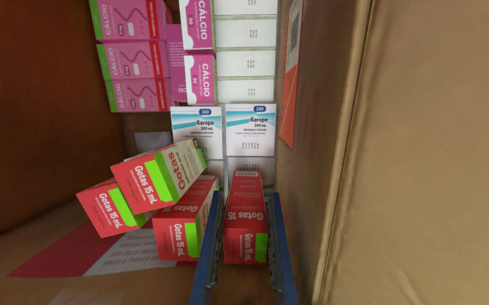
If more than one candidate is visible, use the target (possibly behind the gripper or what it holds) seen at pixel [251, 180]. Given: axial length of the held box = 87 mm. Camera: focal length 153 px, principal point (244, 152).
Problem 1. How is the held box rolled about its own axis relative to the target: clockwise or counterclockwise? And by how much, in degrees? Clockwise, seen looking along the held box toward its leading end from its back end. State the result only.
0 degrees
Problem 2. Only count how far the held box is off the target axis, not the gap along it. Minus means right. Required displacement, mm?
-6 mm
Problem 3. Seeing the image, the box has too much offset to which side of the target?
The left
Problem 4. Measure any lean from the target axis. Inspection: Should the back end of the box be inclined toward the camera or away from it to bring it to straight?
The back end should be inclined 9° toward the camera.
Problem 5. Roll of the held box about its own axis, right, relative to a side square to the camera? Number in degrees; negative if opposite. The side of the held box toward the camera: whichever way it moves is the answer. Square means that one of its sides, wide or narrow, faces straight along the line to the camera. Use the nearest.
-1
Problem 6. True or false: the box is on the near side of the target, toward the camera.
False
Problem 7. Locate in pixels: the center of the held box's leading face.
(246, 183)
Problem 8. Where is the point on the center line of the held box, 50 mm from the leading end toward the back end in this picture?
(246, 211)
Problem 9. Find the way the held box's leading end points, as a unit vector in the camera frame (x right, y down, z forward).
[0.03, -0.37, 0.93]
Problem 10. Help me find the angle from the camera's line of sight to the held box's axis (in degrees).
33 degrees
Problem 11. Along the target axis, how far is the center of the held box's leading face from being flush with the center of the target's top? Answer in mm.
Can't tell exactly from this far: about 0 to 10 mm. A closer look would help.
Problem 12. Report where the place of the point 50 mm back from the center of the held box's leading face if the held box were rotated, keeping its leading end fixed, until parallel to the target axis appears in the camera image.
(246, 205)
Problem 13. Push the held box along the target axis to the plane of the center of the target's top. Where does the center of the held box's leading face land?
(246, 182)
